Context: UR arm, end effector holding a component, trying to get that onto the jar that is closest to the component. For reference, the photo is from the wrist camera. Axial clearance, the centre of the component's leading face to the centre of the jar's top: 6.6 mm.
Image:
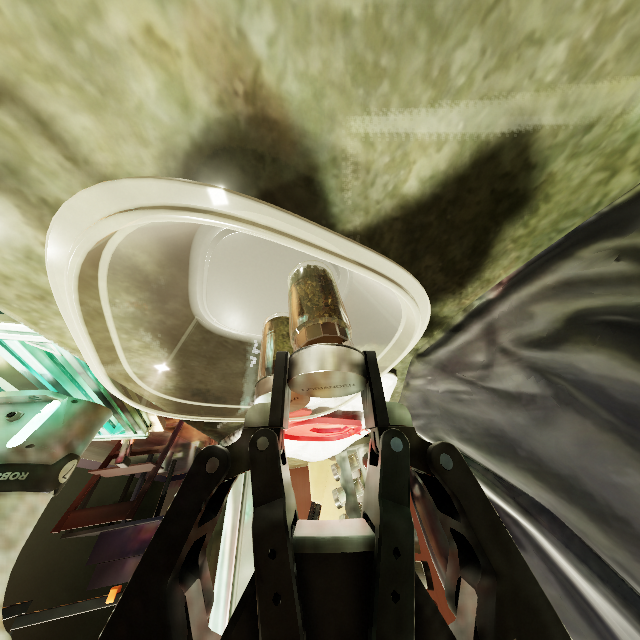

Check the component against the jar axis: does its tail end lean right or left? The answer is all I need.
Left
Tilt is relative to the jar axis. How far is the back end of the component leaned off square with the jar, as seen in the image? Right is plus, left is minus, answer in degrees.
-8°
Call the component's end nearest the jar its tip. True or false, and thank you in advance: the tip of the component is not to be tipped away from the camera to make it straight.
False
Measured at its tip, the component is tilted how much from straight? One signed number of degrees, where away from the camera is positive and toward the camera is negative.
-7°
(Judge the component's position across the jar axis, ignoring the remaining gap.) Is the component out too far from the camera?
No
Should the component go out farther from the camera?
Yes
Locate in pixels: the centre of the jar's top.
(324, 354)
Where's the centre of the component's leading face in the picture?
(326, 362)
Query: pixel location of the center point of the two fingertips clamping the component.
(326, 353)
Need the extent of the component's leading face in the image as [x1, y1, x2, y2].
[288, 342, 365, 376]
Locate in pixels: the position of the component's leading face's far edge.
(330, 376)
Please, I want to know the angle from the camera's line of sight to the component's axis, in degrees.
65
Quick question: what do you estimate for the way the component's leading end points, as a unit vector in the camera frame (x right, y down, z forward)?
[-0.02, -0.80, 0.61]
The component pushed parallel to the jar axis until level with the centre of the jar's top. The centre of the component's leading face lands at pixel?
(325, 352)
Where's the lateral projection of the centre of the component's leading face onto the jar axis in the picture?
(326, 364)
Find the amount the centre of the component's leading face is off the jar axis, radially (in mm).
2.1
